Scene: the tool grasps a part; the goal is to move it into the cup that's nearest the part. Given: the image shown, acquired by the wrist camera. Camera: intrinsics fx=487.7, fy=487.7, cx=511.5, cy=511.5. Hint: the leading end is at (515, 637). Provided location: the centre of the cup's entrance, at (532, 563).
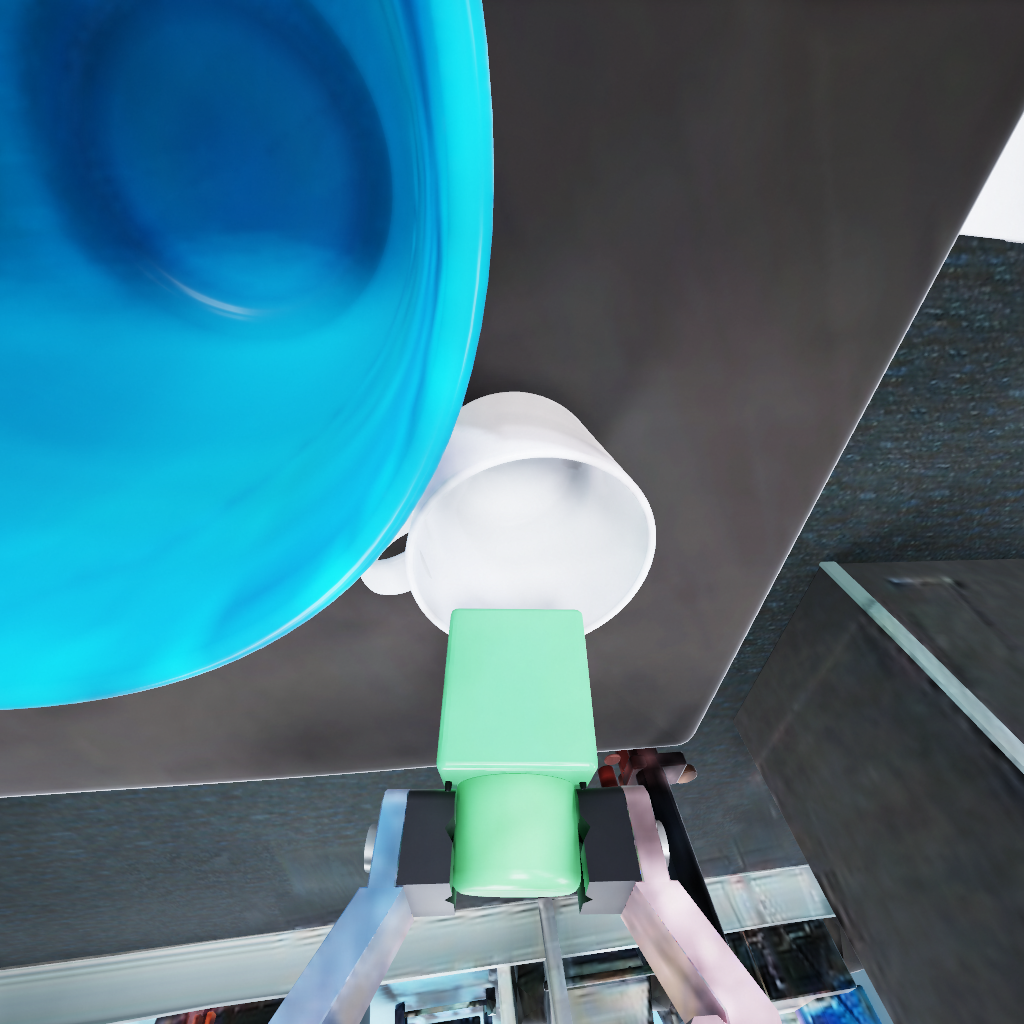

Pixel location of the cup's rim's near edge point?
(513, 460)
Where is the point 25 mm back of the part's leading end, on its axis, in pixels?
(515, 738)
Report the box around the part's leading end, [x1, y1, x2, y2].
[450, 605, 583, 663]
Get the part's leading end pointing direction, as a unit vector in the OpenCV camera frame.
[0.00, -0.76, 0.66]
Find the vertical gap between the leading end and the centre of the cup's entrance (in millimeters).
5.5
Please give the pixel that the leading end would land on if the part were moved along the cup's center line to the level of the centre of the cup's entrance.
(512, 621)
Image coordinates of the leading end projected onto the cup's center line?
(535, 578)
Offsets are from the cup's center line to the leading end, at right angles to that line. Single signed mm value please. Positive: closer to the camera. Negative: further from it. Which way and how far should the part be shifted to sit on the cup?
19.1
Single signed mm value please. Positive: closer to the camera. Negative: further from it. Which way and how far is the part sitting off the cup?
-19.1
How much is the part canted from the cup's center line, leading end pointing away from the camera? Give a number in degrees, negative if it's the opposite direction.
-13.2
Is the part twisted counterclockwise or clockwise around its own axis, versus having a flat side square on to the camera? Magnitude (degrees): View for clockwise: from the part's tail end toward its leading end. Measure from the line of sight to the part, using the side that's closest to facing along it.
1.2° clockwise
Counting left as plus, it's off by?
7.9 mm
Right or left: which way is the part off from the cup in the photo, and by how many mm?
Left, 7.9 mm
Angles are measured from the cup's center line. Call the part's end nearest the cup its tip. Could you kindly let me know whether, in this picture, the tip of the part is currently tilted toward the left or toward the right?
The tip is tilted toward the right.
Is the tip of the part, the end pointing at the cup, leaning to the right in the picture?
Yes
